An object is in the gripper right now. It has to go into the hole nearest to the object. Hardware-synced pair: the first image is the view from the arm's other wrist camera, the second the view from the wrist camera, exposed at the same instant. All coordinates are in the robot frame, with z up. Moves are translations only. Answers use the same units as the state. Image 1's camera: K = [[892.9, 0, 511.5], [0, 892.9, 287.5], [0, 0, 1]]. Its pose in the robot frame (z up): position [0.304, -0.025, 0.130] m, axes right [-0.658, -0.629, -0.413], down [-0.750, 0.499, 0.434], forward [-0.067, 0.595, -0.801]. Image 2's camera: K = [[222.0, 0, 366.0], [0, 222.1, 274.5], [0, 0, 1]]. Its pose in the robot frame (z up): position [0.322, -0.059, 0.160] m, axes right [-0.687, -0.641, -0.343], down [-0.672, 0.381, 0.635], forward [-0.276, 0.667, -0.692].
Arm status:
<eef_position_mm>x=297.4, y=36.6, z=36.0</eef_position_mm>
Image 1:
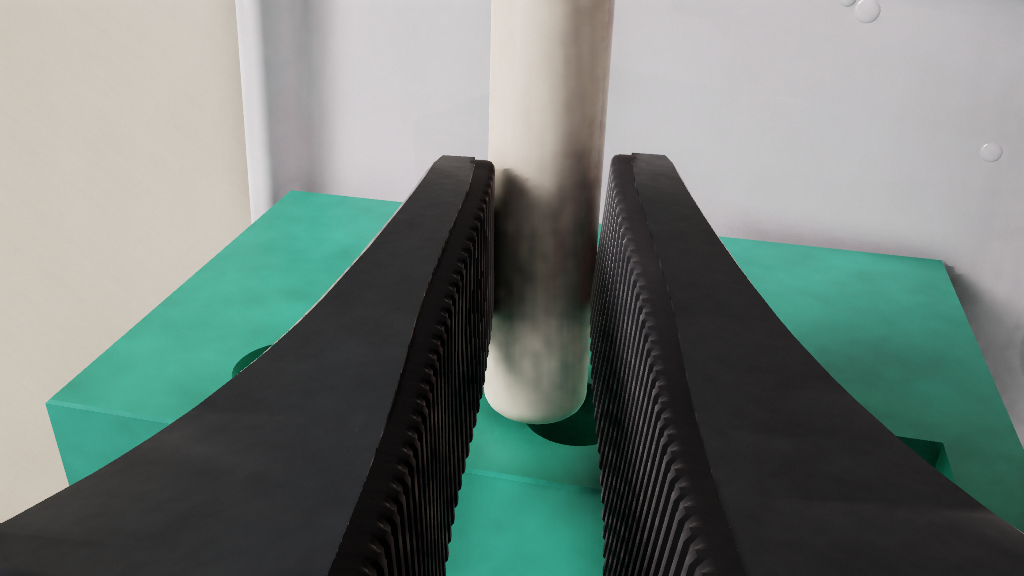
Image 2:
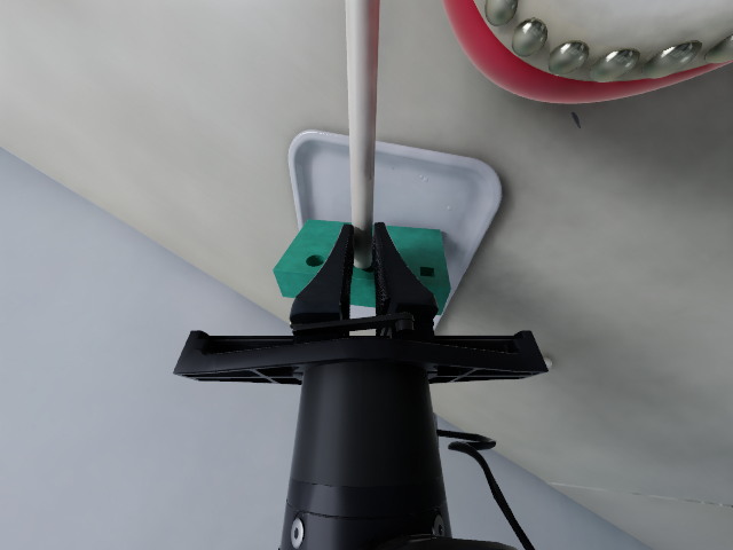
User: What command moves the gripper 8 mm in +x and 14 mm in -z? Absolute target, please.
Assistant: x=305.4, y=36.6, z=22.0
